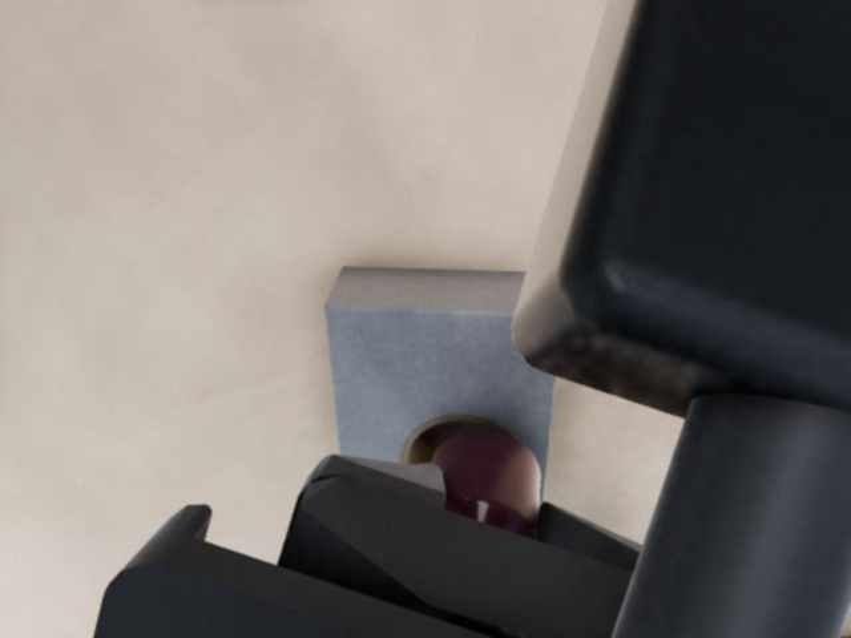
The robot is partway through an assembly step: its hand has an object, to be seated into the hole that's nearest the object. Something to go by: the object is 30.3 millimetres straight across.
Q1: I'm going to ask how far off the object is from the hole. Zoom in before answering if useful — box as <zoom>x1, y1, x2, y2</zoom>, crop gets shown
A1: <zoom>340, 340, 620, 620</zoom>
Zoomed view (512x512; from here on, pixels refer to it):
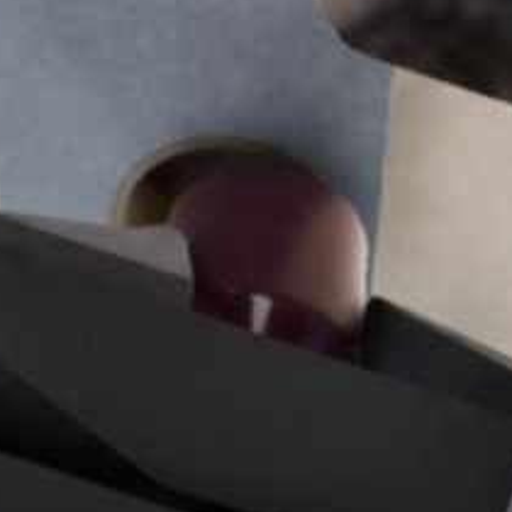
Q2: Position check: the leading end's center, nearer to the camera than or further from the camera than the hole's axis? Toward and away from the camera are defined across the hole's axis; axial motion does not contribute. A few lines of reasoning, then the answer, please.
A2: Leading end at (265, 242), hole at (223, 227)
Gap along the axis ≈ 6.1 mm
Pushed straight in, it lands at (266, 215)
Its miss has a component of 14.9 px nearer to the camera
Scale that way ≈ 4.85 px/mm
Offset = 14.9 / 4.85 = 3.1 mm
Answer: nearer
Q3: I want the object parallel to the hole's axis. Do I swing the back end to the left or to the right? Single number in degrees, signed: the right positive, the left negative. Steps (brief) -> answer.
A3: Leading end at (265, 242)
10 mm back along its center line: (259, 288)
If it were straight, that would be at (264, 290)
The difference has a component of 4.5 px to the left
At about 6.94 px/mm, that's 4.5 / 6.94 = 0.6 mm
Its back end leans asin(0.6 / 10) = 3° that way, so its leading end points to the right
Answer: 3
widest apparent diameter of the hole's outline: 202 px
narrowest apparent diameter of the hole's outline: 153 px
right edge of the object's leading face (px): (366, 254)
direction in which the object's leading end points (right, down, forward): [0.16, -0.47, 0.87]
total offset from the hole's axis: 7.3 mm
